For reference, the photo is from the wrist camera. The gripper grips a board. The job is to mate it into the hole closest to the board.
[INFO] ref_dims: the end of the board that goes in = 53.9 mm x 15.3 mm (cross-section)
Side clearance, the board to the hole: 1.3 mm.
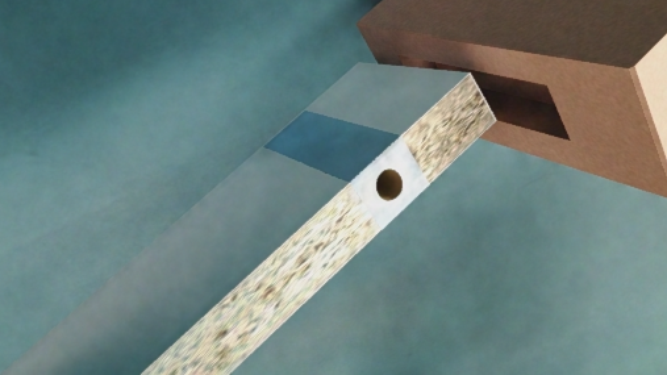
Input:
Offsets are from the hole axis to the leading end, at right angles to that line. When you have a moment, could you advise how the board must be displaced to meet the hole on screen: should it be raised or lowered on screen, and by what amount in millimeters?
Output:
Lowered, 11.5 mm

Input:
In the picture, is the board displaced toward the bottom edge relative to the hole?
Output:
No

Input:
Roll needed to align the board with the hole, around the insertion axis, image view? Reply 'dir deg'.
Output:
cw 6.7

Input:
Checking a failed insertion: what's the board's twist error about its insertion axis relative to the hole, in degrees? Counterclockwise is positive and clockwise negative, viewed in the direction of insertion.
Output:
6.7°

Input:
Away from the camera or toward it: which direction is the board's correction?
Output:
Toward the camera.

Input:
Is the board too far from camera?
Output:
Yes

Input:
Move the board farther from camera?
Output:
No
